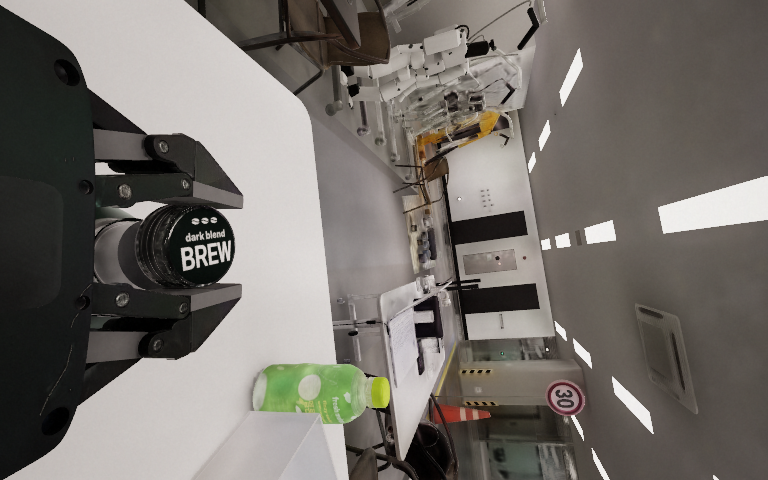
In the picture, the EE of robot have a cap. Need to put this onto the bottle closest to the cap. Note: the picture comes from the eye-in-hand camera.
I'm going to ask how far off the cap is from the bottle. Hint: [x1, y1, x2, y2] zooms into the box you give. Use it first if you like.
[90, 150, 250, 310]
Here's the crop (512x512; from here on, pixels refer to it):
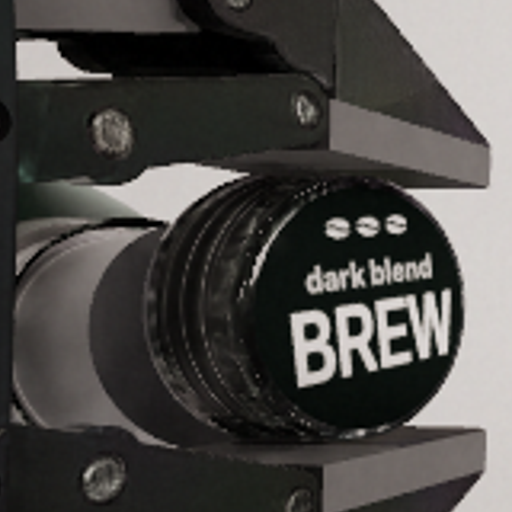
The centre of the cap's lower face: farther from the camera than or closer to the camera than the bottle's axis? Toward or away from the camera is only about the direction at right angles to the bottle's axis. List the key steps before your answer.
Leading end at (275, 307), bottle at (216, 335)
Gap along the axis ≈ 9.2 mm
Pushed straight on, it lands at (228, 315)
Its miss has a component of 16.6 px farther from the camera
Scale that way ≈ 6.6 px/mm
Offset = 16.6 / 6.6 = 2.5 mm
Answer: farther
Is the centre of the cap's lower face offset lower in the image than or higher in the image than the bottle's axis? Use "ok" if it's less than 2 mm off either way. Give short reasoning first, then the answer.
Leading end at (275, 307), bottle at (216, 335)
Gap along the axis ≈ 9.2 mm
Pushed straight on, it lands at (228, 315)
Its miss has a component of 17.3 px up in the image
Scale that way ≈ 6.87 px/mm
Offset = 17.3 / 6.87 = 2.5 mm
Answer: higher
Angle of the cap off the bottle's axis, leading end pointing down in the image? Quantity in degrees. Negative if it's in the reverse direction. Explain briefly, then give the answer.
Leading end at (275, 307)
10 mm back along its center line: (328, 307)
If it were straight, that would be at (328, 297)
The difference has a component of 9.3 px down in the image
At about 7.09 px/mm, that's 9.3 / 7.09 = 1.3 mm
Its back end leans asin(1.3 / 10) = 7° that way, so its leading end points up in the image
Answer: -7
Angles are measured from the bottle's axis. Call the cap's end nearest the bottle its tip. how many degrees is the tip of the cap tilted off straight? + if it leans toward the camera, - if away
-2°
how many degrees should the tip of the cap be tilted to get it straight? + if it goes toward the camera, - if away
+2°
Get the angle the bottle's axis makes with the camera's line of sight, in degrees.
38°
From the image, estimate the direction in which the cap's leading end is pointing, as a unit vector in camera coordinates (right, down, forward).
[-0.95, 0.01, 0.31]
